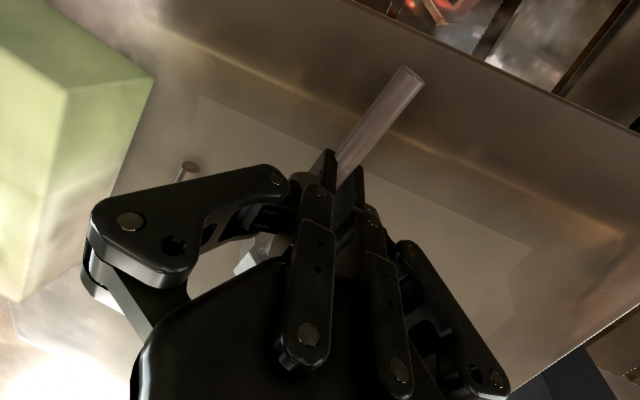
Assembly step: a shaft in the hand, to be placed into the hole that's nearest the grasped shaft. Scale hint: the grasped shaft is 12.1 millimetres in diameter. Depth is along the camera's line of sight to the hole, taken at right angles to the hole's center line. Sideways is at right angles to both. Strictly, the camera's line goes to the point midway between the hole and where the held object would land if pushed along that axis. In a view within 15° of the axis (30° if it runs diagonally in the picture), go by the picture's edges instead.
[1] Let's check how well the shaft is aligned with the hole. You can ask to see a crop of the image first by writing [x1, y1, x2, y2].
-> [210, 200, 310, 300]
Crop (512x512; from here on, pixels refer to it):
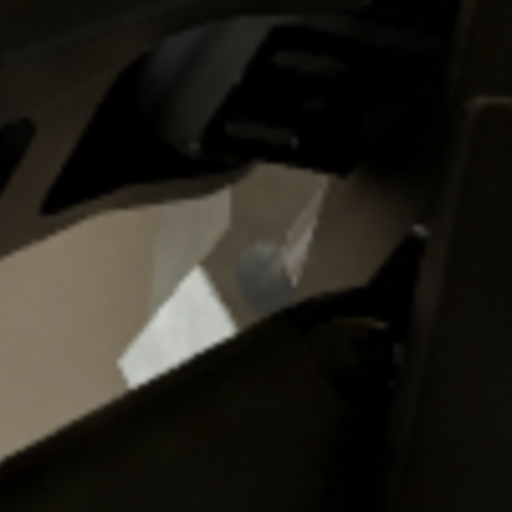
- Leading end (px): [325, 267]
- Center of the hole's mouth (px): [282, 285]
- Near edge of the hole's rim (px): [256, 313]
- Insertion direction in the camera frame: [-0.58, 0.66, 0.48]

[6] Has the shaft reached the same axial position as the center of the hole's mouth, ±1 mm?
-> No
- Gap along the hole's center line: 7.0 mm
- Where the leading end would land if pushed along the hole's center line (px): [296, 300]
